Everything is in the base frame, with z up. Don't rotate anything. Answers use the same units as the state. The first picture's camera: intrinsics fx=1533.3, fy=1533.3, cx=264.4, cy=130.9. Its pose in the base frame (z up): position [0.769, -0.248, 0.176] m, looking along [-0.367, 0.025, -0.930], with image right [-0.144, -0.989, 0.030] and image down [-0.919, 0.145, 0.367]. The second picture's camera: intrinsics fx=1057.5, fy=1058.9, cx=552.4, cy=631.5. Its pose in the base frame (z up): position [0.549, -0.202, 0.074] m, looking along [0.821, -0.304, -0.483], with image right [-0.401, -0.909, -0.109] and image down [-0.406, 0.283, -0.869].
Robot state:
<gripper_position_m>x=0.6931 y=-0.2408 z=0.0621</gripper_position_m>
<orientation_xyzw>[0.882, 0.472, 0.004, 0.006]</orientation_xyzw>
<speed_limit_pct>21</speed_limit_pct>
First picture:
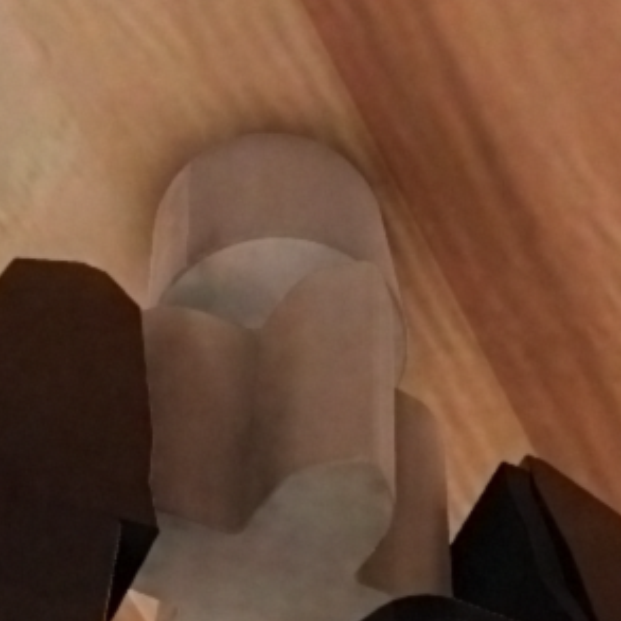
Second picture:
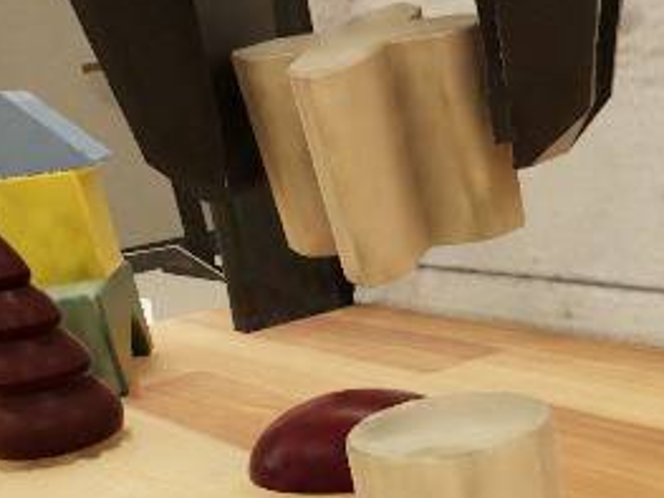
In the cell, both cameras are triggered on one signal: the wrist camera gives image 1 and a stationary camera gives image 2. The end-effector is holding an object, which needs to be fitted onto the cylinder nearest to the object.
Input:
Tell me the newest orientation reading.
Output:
[0.882, 0.472, 0.004, 0.006]
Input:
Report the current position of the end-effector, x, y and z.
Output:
x=0.6931 y=-0.2408 z=0.0621
